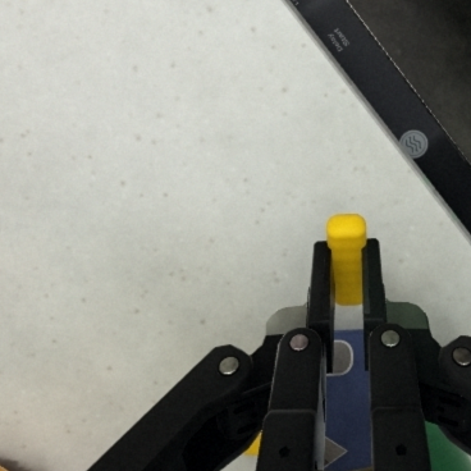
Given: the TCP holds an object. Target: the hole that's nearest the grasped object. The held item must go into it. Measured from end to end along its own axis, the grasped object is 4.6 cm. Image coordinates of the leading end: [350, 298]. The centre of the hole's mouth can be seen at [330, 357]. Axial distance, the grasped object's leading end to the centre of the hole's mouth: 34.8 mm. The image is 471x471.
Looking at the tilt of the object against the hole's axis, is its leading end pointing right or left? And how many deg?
0°
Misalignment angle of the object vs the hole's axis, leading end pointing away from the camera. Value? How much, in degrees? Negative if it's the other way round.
-2
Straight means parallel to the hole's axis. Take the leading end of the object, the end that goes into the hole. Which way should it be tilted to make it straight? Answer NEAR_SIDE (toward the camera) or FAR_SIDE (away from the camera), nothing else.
FAR_SIDE
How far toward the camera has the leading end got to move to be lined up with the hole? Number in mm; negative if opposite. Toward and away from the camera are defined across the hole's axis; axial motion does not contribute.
5.8
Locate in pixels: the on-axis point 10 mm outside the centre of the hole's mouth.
[329, 346]
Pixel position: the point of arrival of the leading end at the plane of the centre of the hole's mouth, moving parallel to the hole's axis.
[351, 341]
